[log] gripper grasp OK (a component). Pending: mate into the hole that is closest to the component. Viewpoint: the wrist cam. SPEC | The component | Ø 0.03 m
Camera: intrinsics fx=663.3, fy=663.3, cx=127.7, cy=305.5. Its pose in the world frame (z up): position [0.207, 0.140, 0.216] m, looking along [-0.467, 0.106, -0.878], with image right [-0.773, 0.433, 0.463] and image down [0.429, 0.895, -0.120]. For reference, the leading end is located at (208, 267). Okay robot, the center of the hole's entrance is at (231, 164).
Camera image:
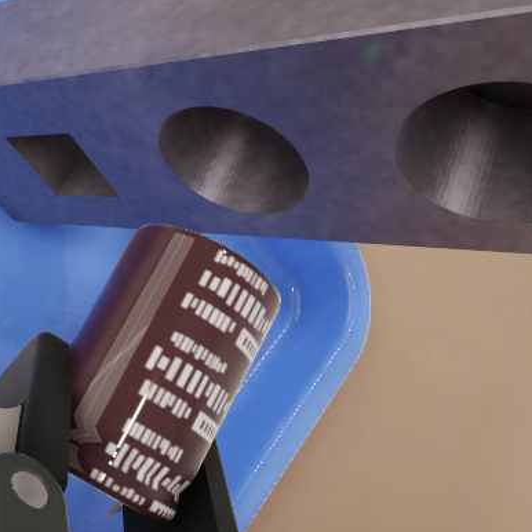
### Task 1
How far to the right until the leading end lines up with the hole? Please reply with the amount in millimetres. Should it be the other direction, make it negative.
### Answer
-4.5

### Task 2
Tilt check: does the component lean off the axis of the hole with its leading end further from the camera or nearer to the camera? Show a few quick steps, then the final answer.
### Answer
Leading end at (208, 267)
30 mm back along its center line: (130, 410)
If it were straight, that would be at (141, 412)
The difference has a component of 4.2 px further from the camera
At about 1.2 px/mm, that's 4.2 / 1.2 = 3.5 mm
Its back end leans asin(3.5 / 30) = 7° that way, so its leading end points nearer to the camera
Answer: nearer

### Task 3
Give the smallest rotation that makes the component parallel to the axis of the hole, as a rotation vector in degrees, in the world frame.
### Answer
[4, -6, 0]

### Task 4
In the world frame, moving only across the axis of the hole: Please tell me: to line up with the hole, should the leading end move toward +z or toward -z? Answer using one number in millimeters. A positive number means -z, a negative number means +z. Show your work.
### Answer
Move to the right ≈ -4.5 mm, along [-0.49, 0.76, 0.43]
Move further from the camera ≈ 12.3 mm, along [-0.23, 0.36, -0.90]
z: -4.5 × 0.43 + 12.3 × -0.9 = -13.0 mm
Answer: 13.0

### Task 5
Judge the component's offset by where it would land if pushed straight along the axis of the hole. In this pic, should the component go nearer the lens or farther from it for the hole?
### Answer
Farther

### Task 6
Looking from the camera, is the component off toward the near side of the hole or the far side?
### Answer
Near side

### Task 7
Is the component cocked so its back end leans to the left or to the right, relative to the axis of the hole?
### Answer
left

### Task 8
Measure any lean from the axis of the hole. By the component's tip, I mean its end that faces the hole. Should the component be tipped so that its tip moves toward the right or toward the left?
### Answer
Its tip should move toward the left.

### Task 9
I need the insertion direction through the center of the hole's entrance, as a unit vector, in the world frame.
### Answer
[-0.84, -0.54, 0.00]

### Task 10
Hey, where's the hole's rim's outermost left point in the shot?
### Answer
(159, 132)

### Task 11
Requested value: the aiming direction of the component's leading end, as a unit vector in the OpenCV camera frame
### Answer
[0.48, -0.85, 0.22]

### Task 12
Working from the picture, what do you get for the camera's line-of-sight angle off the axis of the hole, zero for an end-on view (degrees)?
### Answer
56

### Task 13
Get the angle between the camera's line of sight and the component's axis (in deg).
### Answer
71

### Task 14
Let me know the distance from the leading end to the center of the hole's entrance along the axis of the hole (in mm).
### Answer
30.7

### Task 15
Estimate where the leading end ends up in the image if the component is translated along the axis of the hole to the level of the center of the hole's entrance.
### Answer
(265, 141)
